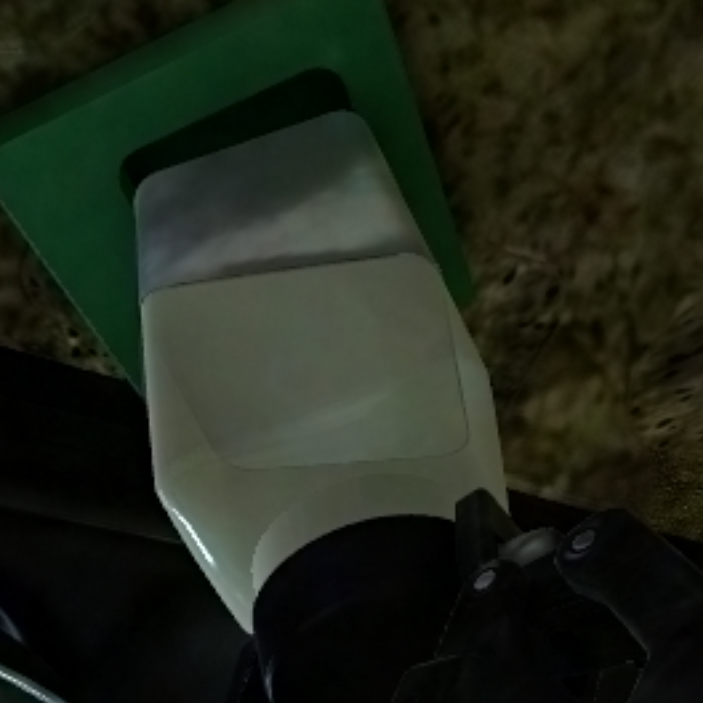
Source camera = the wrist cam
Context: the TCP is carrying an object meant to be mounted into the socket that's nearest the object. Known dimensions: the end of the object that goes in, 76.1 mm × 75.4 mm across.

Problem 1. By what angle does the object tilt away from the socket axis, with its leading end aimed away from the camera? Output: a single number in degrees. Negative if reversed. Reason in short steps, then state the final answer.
If it were straight, the object would be seen about 28° from end-on
It's seen about 32° from end-on
Its tail end leans 32 - 28 = 4° away from the camera, so its leading end points towards the camera
Answer: -4
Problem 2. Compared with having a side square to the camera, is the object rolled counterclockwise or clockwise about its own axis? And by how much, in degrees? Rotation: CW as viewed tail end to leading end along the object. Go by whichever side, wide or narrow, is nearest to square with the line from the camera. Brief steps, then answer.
Across its leading end, its midline runs from (171, 278) to (382, 207)
Square to the camera, that would run from (169, 273) to (383, 212)
So it's rolled about 3° counterclockwise
Answer: counterclockwise, 3°
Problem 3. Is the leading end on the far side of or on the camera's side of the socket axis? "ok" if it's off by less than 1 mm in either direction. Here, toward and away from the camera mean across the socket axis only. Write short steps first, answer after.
Leading end at (276, 243), socket at (269, 220)
Gap along the axis ≈ 7.2 mm
Pushed straight in, it lands at (274, 232)
Its miss has a component of 12.9 px away from the camera
Scale that way ≈ 2.82 px/mm
Offset = 12.9 / 2.82 = 4.6 mm
Answer: far side
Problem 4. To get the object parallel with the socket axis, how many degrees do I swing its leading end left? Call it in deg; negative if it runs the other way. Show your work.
Leading end at (276, 243)
50 mm back along its center line: (302, 333)
If it were straight, that would be at (295, 326)
The difference has a component of 5.2 px right
At about 3.44 px/mm, that's 5.2 / 3.44 = 1.5 mm
Its tail end leans asin(1.5 / 50) = 2° that way, so its leading end points left
Answer: -2
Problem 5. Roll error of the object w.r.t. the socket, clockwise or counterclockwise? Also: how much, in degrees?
clockwise, 7°
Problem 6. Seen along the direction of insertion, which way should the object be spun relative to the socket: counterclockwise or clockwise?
It should be spun counterclockwise.
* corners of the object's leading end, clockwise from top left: (125, 179), (358, 100), (403, 296), (210, 360)
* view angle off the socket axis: 27°
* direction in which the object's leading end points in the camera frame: [-0.20, -0.73, 0.65]
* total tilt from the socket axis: 4°
